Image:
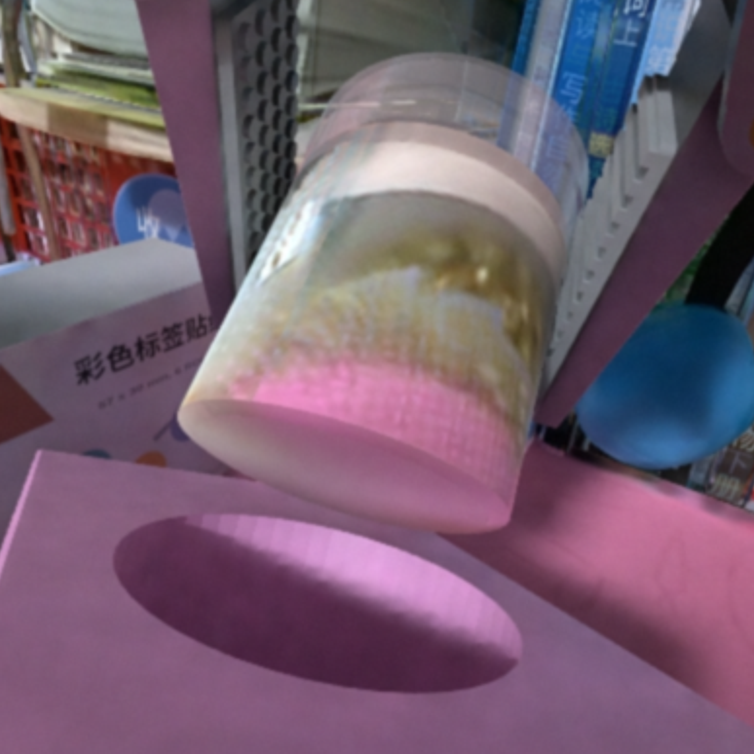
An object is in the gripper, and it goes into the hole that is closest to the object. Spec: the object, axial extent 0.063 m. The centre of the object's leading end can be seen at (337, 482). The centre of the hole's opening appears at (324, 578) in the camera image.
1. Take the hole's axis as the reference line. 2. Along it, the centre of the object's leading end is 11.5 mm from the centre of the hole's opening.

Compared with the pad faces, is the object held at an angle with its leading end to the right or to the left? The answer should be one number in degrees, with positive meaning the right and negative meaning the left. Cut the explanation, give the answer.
-1
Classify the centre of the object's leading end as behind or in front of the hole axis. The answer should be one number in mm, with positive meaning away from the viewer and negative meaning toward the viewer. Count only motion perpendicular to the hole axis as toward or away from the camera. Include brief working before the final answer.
Leading end at (337, 482), hole at (324, 578)
Gap along the axis ≈ 11.5 mm
Pushed straight in, it lands at (318, 558)
Its miss has a component of 18.2 px away from the viewer
Scale that way ≈ 2.13 px/mm
Offset = 18.2 / 2.13 = 8.5 mm
Answer: 8.5
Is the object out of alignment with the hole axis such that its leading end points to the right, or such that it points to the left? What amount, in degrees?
5° left
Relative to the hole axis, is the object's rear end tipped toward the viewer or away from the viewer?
away
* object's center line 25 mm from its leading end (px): (387, 342)
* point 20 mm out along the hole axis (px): (360, 433)
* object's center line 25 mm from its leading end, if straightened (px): (378, 323)
